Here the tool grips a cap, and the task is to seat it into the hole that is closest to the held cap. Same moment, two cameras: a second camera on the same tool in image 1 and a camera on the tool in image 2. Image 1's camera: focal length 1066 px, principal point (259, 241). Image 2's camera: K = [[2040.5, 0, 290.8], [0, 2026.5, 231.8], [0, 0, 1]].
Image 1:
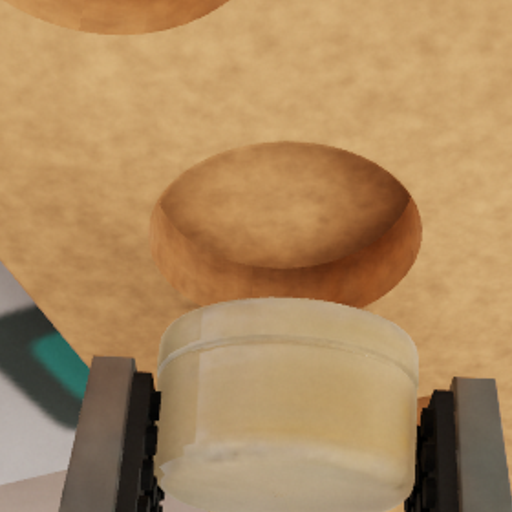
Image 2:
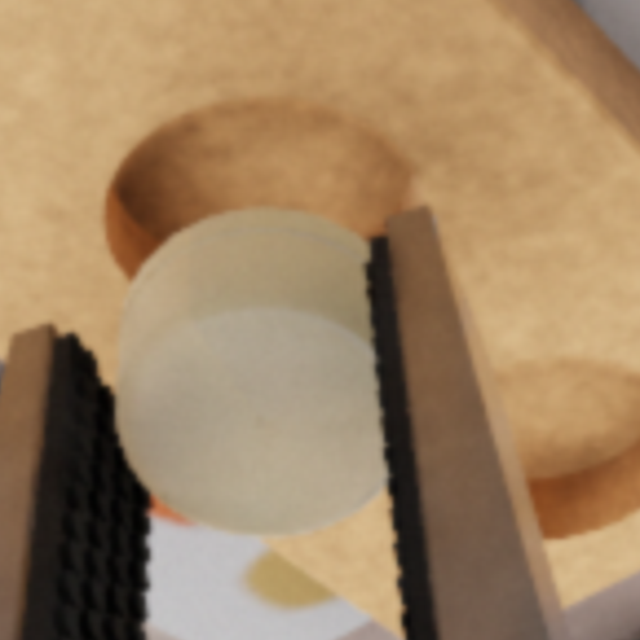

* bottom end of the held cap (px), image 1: (288, 349)
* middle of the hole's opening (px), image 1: (284, 241)
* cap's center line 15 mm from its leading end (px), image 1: (282, 475)
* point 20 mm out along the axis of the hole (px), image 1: (286, 371)
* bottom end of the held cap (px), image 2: (266, 331)
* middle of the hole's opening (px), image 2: (264, 220)
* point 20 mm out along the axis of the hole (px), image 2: (269, 352)
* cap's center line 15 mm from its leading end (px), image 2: (265, 413)
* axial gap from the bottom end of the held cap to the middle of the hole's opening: 17 mm
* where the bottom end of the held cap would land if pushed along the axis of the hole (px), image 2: (262, 221)
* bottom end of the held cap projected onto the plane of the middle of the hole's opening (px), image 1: (286, 241)
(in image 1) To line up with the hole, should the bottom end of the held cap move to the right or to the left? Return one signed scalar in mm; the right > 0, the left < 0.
0
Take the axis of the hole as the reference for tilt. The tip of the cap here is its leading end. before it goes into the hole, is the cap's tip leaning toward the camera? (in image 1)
yes
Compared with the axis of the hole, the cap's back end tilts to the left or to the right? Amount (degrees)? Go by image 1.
left, 3°
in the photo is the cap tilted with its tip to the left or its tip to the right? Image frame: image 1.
right
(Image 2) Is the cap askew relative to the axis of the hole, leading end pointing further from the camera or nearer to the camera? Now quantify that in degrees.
further, 14°
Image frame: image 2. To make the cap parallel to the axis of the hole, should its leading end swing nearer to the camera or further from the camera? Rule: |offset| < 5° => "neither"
nearer
